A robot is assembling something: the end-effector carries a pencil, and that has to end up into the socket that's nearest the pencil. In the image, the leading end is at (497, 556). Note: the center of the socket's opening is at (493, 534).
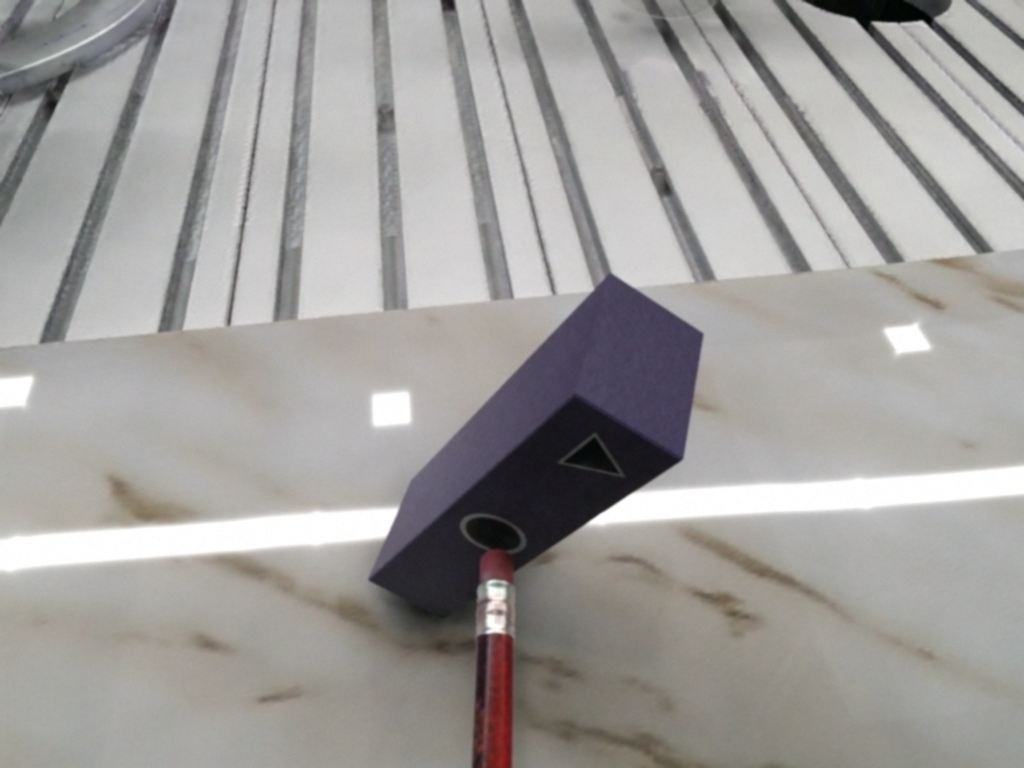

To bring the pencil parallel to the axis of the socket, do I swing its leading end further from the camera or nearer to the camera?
nearer
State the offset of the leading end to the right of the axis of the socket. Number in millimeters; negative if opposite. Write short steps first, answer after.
Leading end at (497, 556), socket at (493, 534)
Gap along the axis ≈ 3.8 mm
Pushed straight in, it lands at (502, 541)
Its miss has a component of 10.8 px to the right
Scale that way ≈ 4.55 px/mm
Offset = 10.8 / 4.55 = 2.4 mm
Final answer: +2.4
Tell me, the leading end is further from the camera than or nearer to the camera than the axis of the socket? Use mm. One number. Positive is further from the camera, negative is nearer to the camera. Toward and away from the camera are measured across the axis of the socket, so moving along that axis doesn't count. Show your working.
Leading end at (497, 556), socket at (493, 534)
Gap along the axis ≈ 3.8 mm
Pushed straight in, it lands at (502, 541)
Its miss has a component of 3.9 px further from the camera
Scale that way ≈ 2.3 px/mm
Offset = 3.9 / 2.3 = 1.7 mm
Final answer: +1.7
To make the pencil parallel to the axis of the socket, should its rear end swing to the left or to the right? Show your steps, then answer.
Leading end at (497, 556)
30 mm back along its center line: (493, 693)
If it were straight, that would be at (454, 688)
The difference has a component of 38.9 px to the right
At about 5.2 px/mm, that's 38.9 / 5.2 = 7.5 mm
Its rear end leans asin(7.5 / 30) = 14° that way, so its leading end points to the left
Final answer: left
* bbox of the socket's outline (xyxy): [465, 517, 520, 550]
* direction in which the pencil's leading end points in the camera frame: [0.01, -0.74, 0.67]
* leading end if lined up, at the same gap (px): (488, 548)
